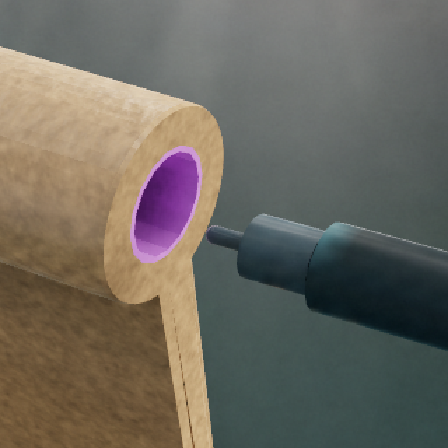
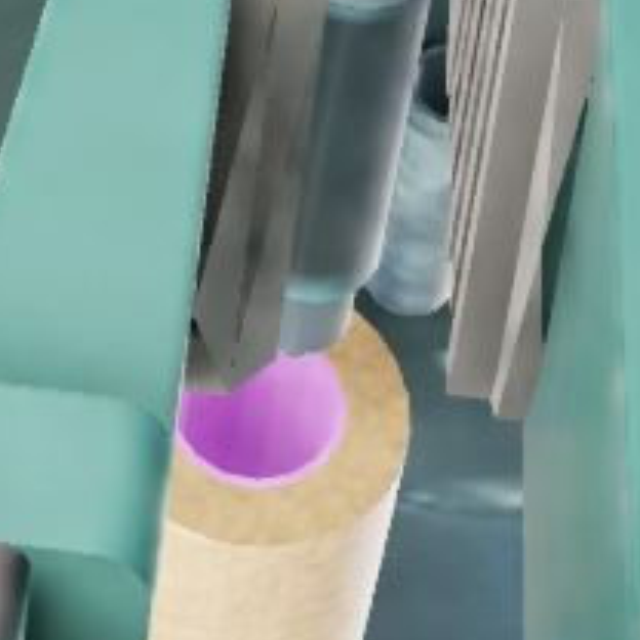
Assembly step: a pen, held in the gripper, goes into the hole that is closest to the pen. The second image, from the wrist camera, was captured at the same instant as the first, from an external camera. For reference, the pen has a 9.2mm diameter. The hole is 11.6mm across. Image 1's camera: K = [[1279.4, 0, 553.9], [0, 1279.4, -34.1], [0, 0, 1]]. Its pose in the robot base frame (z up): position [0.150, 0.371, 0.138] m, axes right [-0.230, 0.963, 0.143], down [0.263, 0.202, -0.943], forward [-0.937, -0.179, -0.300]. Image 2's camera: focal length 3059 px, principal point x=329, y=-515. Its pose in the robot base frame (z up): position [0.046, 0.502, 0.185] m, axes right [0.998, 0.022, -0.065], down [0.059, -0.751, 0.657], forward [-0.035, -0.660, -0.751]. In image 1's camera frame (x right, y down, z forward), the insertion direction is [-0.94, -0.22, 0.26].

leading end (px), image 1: x=207, y=232
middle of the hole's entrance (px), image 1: x=167, y=204
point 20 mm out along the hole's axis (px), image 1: x=333, y=256
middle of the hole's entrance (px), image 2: x=255, y=404
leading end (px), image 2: x=294, y=352
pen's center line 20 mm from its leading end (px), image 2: x=321, y=189
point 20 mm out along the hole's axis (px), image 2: x=283, y=240
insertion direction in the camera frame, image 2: [-0.11, 0.74, 0.66]
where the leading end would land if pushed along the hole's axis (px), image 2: x=285, y=402
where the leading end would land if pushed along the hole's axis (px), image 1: x=155, y=216
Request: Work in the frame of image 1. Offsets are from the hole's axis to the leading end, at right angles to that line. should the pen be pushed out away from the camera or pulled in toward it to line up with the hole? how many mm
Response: pushed out away from the camera, 1.5 mm
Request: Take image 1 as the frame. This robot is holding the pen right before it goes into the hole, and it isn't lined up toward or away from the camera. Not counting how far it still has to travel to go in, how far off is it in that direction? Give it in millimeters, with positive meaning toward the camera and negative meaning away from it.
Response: +1.5 mm
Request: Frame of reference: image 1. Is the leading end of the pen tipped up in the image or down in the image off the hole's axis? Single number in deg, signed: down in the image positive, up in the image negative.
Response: 1.7
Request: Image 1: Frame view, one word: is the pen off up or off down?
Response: down
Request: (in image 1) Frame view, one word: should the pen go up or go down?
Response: up
